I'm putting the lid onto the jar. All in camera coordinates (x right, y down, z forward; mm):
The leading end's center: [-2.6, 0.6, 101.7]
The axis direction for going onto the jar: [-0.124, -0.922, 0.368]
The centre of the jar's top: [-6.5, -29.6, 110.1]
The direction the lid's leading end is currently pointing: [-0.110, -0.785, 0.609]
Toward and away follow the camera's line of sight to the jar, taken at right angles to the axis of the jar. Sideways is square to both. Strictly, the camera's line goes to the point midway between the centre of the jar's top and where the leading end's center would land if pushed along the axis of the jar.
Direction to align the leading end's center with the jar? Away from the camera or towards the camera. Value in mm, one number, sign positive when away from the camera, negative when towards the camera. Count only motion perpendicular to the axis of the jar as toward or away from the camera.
-3.4

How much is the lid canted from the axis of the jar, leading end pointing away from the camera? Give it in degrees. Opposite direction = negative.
16

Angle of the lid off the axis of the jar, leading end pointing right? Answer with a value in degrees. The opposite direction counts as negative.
0
